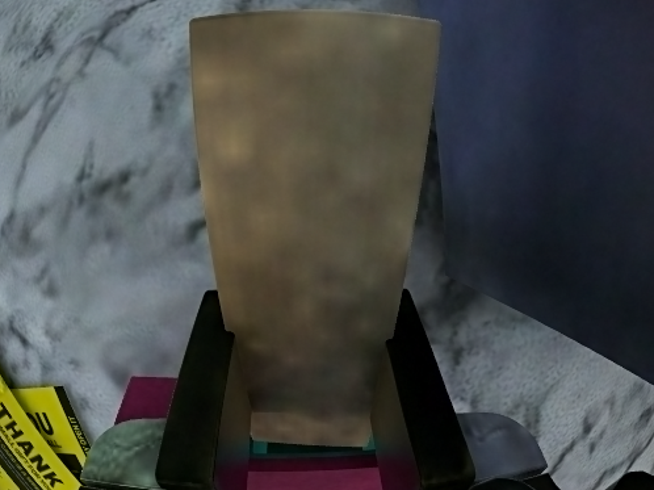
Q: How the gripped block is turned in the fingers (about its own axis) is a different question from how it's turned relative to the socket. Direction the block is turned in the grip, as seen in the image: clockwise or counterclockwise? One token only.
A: clockwise

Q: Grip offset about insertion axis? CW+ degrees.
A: +6°

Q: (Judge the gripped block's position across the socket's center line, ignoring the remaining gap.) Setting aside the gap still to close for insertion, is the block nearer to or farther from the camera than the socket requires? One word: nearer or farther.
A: nearer

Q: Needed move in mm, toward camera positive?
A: -2 mm

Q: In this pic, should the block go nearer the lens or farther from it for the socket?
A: Farther

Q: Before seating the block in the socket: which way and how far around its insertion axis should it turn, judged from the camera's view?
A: counterclockwise 5°

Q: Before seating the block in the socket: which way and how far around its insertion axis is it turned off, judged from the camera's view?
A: clockwise 5°
